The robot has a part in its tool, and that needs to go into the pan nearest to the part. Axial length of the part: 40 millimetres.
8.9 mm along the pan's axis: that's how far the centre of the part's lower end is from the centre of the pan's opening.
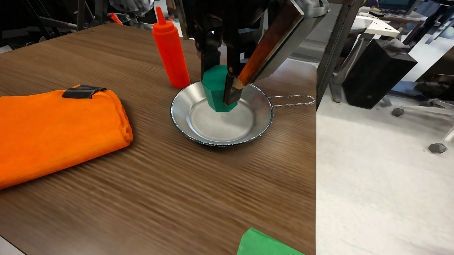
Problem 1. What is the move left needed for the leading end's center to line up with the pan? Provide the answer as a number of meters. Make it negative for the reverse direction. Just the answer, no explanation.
0.0012
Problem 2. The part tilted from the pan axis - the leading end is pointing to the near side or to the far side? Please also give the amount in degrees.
far side, 13 degrees
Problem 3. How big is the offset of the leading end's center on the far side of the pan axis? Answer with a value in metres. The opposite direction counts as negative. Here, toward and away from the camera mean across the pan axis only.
-0.0022
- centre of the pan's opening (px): (222, 104)
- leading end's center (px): (223, 100)
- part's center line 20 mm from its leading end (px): (221, 89)
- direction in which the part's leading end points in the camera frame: [0.09, 0.48, 0.87]
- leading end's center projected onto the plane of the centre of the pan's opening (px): (223, 105)
